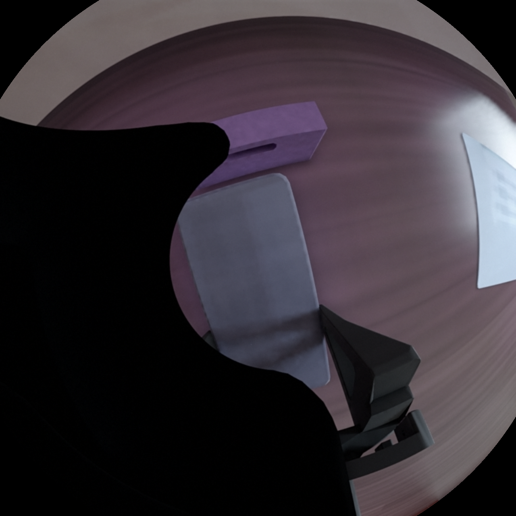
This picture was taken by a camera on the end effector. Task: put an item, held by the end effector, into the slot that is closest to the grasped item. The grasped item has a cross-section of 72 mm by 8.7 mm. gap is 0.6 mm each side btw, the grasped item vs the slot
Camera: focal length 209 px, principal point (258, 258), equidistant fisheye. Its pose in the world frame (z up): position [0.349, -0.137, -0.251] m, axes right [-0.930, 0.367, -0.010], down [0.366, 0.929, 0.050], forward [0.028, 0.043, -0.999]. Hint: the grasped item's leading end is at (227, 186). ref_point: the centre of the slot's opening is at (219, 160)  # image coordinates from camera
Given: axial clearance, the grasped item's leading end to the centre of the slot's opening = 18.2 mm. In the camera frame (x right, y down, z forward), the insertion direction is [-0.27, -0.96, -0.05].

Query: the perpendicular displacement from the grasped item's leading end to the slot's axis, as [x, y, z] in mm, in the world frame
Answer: [0.3, 0.0, 0.0]

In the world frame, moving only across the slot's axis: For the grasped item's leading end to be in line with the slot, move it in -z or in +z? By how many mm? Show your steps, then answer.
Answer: Move right ≈ -0.3 mm, along [-0.99, 0.10, -0.08]
Move away from the camera ≈ 0.0 mm, along [0.08, -0.01, -1.00]
z: -0.3 × -0.08 + 0.0 × -1.0 = 0.0 mm
Answer: 0.0 mm

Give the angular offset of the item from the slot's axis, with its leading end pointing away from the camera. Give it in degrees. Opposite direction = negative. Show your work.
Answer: If it were straight, the item would be seen about 71° from end-on
It's seen about 76° from end-on
Its tail end leans 76 - 71 = 5° away from the camera, so its leading end points toward the camera
Answer: -5

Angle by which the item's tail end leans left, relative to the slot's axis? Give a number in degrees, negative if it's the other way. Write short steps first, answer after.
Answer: Leading end at (227, 186)
50 mm back along its center line: (248, 267)
If it were straight, that would be at (249, 267)
The difference has a component of 0.9 px left
At about 1.7 px/mm, that's 0.9 / 1.7 = 0.5 mm
Its tail end leans asin(0.5 / 50) = 1° that way, so its leading end points right
Answer: +1

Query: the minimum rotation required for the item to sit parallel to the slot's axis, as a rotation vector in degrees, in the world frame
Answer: [4, 0, 1]

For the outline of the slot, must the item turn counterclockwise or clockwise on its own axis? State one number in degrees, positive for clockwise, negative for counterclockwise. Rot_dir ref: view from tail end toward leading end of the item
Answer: +5

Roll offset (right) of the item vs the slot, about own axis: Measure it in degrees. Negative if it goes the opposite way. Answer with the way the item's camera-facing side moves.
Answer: -5

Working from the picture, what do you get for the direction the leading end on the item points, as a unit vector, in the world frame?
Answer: [-0.12, -0.99, 0.07]
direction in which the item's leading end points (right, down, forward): [-0.26, -0.96, -0.12]
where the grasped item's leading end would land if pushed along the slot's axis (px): (220, 160)
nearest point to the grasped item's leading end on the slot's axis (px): (226, 186)
